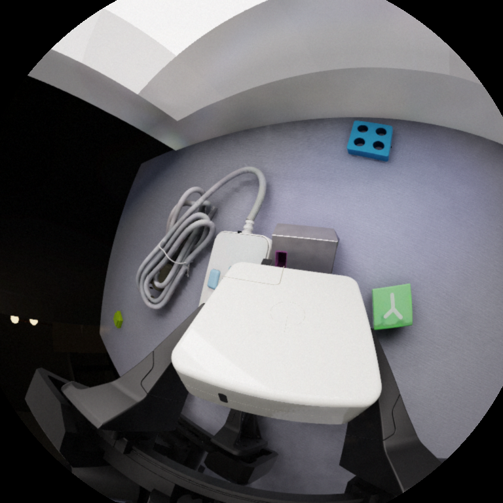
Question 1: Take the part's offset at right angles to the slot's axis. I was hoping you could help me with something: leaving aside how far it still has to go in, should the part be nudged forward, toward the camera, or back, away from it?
forward

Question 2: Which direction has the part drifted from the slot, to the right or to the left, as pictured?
It has drifted to the left.

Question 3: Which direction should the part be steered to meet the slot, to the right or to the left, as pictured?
It should be steered to the right.
